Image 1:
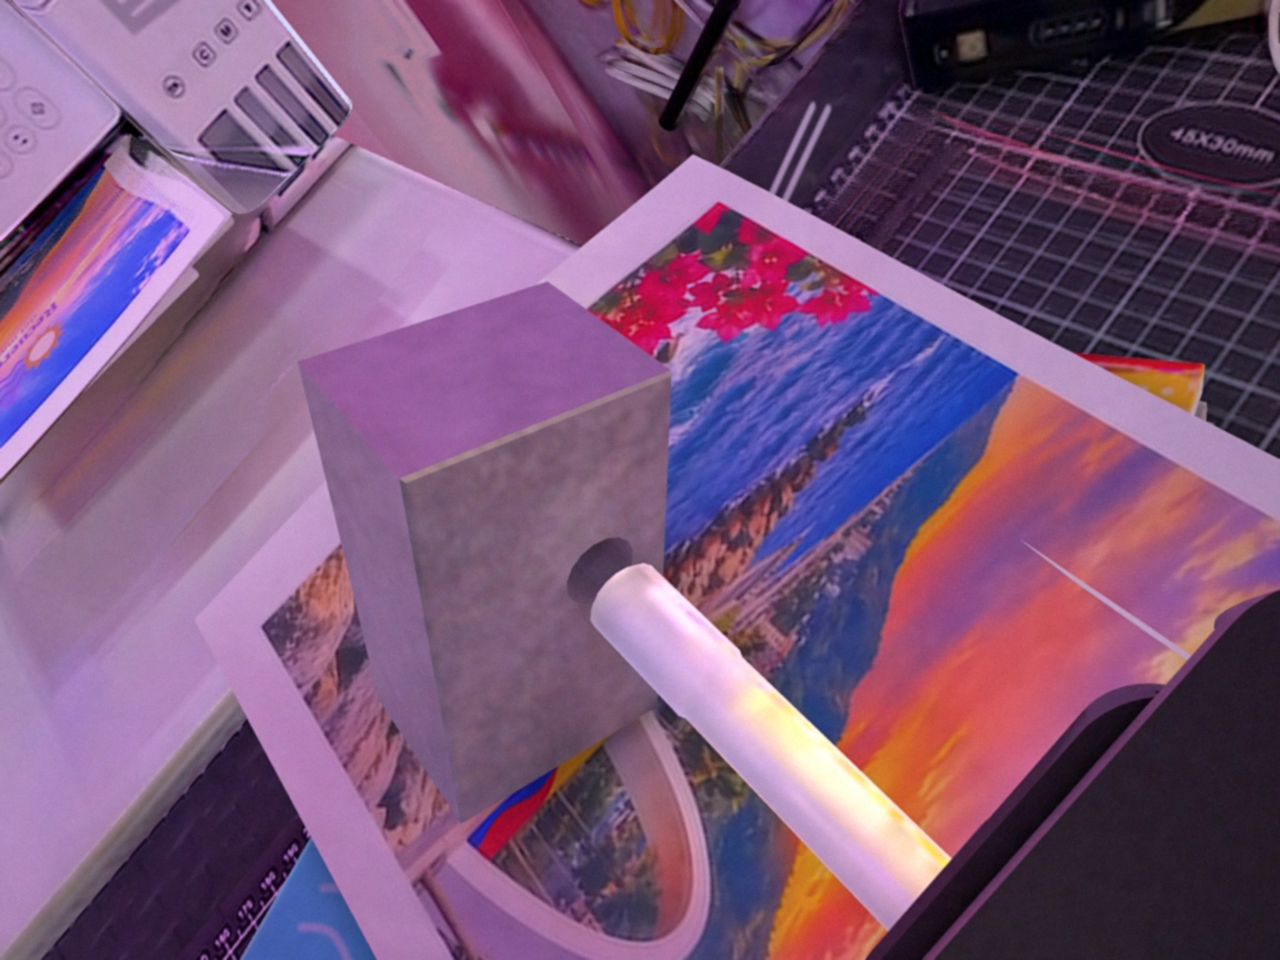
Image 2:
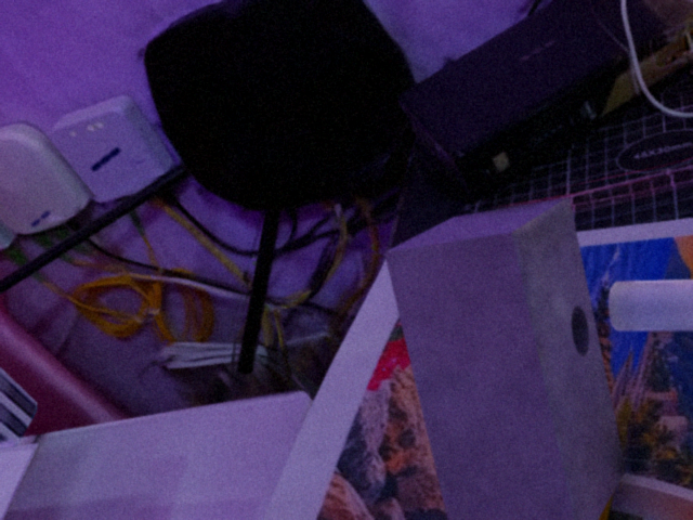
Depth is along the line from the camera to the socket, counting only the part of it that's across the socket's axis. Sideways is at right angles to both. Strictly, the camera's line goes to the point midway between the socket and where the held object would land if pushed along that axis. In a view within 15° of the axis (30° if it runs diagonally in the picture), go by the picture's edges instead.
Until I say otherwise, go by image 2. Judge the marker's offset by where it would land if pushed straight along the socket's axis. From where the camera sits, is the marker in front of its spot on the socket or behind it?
in front
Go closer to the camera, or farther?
Farther.
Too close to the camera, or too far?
Too close.
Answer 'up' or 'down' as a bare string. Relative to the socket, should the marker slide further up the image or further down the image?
down
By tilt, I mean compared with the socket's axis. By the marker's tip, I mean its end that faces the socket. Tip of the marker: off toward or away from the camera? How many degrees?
Toward, 5°
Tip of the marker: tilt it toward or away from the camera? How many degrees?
Away, 5°
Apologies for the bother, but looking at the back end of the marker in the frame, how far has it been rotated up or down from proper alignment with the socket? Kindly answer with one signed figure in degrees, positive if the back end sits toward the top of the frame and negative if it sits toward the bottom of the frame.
-5°
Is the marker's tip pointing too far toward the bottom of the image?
No
